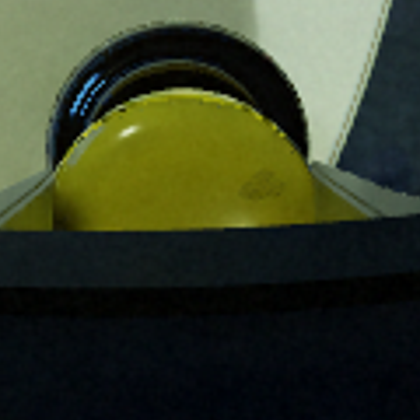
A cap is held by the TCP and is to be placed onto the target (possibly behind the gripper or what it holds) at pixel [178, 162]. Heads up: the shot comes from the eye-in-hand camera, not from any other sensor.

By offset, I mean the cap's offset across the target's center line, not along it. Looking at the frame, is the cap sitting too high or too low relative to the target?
Too low
